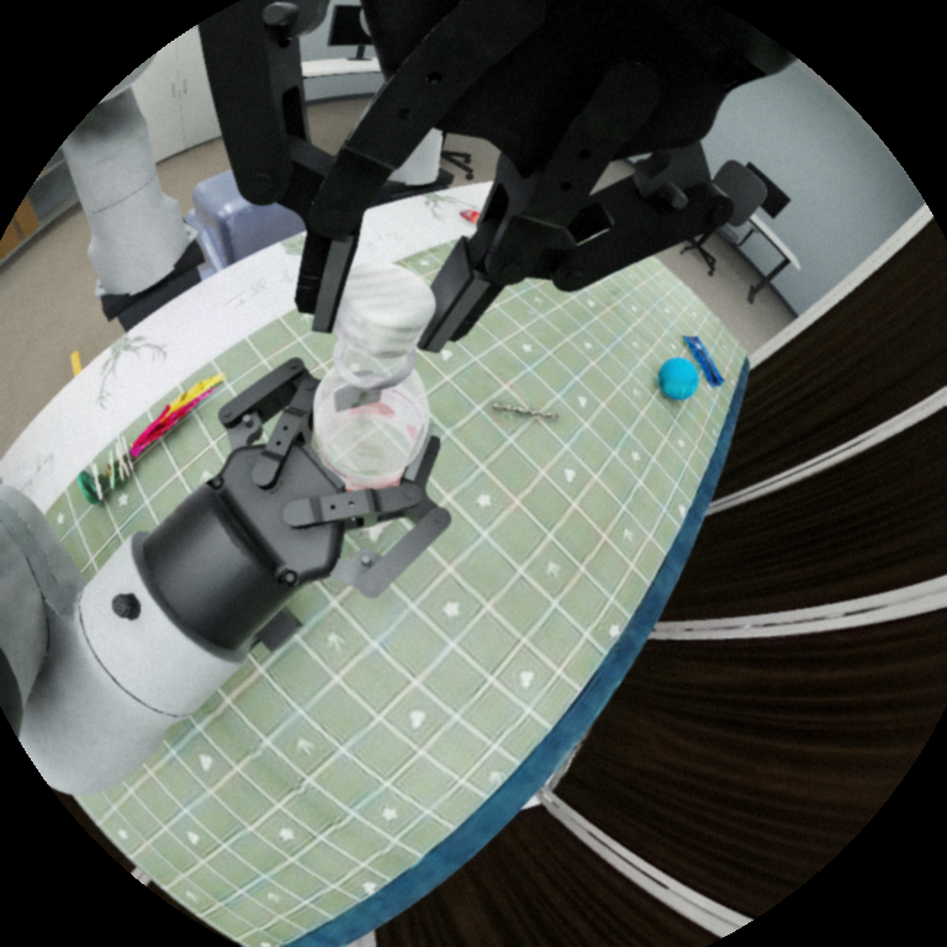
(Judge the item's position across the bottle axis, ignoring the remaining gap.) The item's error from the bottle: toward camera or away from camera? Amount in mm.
Toward camera, 3.0 mm.
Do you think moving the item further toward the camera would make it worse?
Yes
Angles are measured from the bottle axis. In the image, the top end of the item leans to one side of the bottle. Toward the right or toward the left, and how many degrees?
Toward the right, 12.3°
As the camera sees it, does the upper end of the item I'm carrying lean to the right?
Yes
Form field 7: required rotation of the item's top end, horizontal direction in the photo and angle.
Left, 12.3°
